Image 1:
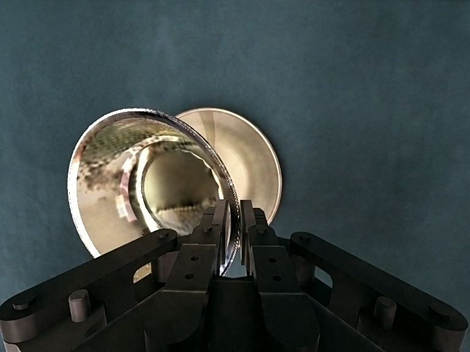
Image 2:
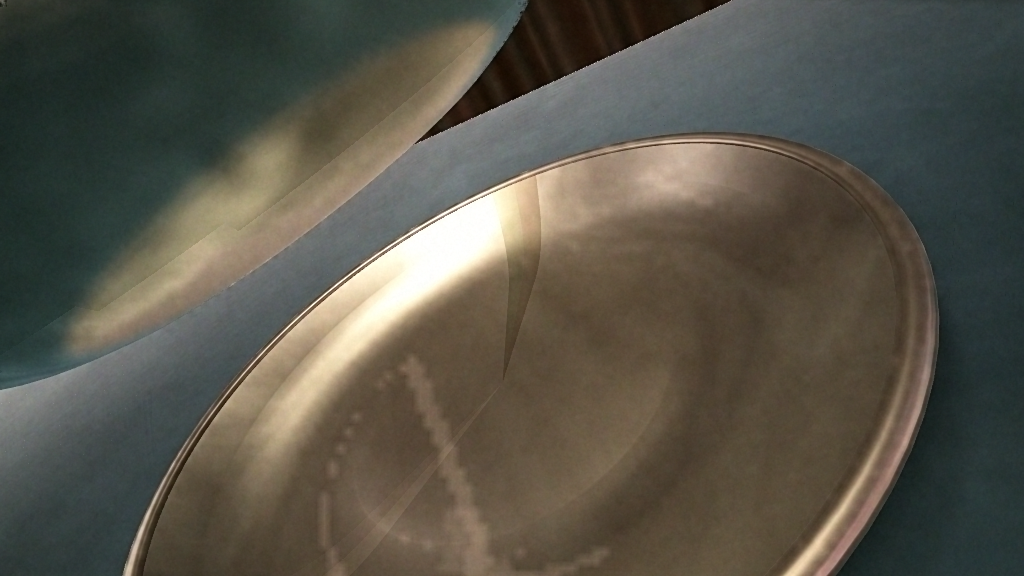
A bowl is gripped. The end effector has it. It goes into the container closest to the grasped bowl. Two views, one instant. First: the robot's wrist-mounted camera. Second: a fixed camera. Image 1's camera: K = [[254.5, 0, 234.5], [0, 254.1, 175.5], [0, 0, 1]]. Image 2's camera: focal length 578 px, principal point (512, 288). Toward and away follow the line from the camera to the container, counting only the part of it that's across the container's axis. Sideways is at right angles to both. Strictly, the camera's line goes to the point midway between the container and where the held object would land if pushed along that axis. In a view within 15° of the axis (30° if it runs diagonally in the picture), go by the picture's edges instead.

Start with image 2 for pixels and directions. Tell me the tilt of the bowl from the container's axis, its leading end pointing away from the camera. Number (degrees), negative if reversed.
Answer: 0
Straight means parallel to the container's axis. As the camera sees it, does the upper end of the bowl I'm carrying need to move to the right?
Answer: Yes
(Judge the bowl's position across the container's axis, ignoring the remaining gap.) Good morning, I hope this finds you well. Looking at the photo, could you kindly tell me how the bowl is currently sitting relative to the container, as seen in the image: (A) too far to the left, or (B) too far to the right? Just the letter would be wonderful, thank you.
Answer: A
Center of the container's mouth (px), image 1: (207, 182)
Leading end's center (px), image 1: (179, 193)
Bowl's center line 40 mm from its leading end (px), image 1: (147, 209)
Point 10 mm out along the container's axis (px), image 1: (203, 184)
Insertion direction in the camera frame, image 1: [0.25, -0.17, 0.95]
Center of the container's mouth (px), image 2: (467, 328)
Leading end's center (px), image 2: (296, 175)
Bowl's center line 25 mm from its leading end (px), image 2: (165, 22)
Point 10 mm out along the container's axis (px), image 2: (439, 286)
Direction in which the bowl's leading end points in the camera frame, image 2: [0.51, 0.71, 0.48]
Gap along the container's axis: 37 mm
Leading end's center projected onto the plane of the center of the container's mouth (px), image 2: (421, 349)
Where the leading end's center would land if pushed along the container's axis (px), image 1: (197, 183)
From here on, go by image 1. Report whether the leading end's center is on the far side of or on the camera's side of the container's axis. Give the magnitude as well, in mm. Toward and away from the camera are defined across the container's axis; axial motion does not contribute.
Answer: Far side, 9 mm
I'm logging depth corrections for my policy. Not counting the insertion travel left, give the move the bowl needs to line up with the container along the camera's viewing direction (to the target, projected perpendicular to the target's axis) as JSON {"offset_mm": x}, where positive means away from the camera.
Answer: {"offset_mm": -9}
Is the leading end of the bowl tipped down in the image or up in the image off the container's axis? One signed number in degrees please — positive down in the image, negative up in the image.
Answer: -1
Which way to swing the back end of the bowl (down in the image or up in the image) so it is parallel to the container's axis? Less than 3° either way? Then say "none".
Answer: none
